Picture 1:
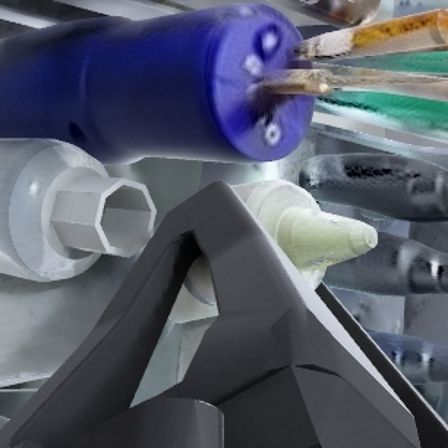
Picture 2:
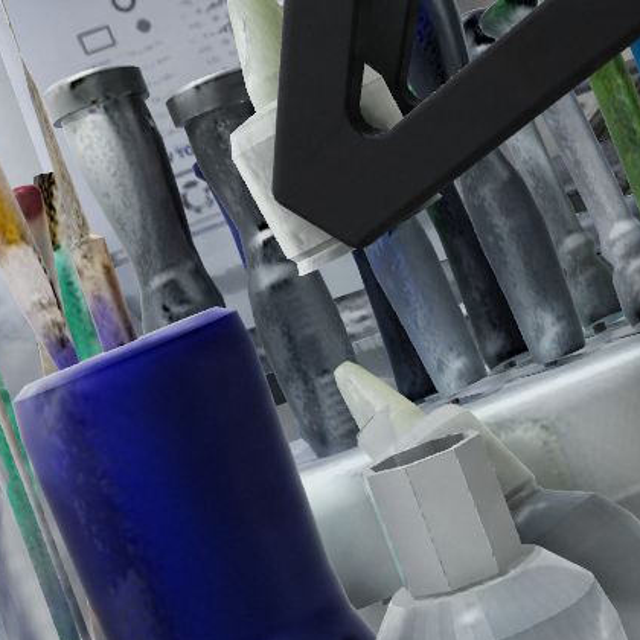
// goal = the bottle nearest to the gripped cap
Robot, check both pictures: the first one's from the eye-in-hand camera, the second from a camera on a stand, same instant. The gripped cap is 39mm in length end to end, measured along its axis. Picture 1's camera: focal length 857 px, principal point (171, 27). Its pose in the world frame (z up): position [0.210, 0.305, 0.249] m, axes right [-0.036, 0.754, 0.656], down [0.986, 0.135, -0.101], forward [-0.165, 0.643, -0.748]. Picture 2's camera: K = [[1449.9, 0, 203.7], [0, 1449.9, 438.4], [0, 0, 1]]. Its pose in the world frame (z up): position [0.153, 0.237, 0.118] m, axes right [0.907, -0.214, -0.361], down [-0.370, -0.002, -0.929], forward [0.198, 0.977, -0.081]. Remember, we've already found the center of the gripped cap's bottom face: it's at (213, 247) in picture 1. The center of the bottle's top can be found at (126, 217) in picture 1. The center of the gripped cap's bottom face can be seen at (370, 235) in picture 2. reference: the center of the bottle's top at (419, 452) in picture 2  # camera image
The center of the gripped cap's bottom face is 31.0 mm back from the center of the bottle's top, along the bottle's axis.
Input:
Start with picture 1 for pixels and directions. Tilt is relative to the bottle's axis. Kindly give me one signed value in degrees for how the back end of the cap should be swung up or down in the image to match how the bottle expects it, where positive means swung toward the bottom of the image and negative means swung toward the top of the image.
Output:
+9°

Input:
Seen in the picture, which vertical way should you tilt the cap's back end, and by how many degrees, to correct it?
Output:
Down, 9°

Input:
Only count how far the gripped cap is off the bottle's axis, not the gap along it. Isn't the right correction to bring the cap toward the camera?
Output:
No

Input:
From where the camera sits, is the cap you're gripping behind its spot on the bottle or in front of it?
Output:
In front

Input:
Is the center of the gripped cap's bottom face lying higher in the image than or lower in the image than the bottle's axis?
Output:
Lower

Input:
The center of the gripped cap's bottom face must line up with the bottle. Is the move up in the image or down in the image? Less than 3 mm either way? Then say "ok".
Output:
Up
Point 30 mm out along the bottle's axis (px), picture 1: (216, 226)
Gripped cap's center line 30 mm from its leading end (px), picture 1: (327, 235)
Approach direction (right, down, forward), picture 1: [-0.66, 0.10, 0.75]
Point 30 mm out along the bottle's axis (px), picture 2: (344, 253)
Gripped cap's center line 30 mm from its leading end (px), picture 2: (265, 42)
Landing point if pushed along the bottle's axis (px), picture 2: (447, 442)
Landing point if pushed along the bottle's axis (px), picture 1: (120, 235)

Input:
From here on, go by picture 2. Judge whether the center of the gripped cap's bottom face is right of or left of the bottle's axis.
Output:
Right

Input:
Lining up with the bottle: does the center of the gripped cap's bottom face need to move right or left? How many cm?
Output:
Left, 0.4 cm
